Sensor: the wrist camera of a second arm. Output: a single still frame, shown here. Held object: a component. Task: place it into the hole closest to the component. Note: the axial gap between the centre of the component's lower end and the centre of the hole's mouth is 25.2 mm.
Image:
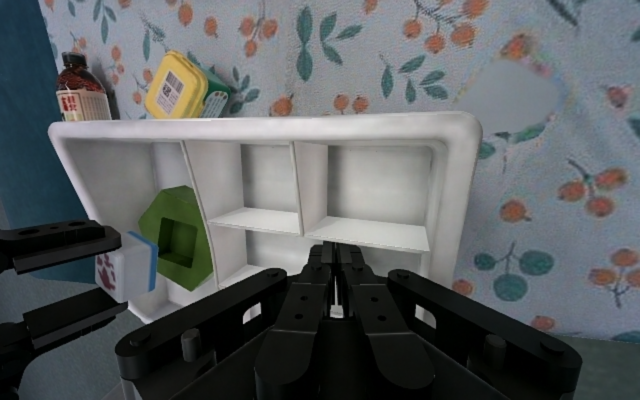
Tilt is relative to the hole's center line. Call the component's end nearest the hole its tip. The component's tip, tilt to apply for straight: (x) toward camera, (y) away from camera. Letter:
y
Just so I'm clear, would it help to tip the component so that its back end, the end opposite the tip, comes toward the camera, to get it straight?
Yes
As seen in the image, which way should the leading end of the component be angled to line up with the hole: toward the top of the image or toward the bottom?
top
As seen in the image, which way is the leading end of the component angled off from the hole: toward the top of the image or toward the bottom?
bottom
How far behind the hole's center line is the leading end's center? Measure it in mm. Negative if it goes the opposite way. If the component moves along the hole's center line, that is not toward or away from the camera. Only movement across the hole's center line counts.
-2.6
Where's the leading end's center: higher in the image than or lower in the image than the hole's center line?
Lower
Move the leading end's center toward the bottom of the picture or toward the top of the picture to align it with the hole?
Up
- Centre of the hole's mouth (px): (175,242)
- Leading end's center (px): (144,259)
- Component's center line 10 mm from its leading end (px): (125,264)
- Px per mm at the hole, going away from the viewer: 1.0
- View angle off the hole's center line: 53 deg
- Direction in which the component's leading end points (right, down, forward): [0.53, -0.15, 0.83]
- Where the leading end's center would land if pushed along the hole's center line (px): (179,244)
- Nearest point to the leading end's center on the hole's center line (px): (140,257)
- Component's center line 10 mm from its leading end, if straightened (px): (127,266)
